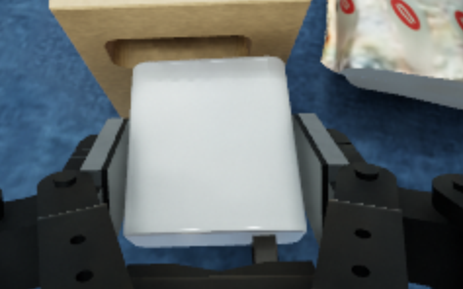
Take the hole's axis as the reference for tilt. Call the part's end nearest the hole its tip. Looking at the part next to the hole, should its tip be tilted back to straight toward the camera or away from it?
Its tip should be tilted back toward the camera.
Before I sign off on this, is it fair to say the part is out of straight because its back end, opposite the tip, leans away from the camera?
No
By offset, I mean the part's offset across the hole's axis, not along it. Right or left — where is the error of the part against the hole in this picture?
Right
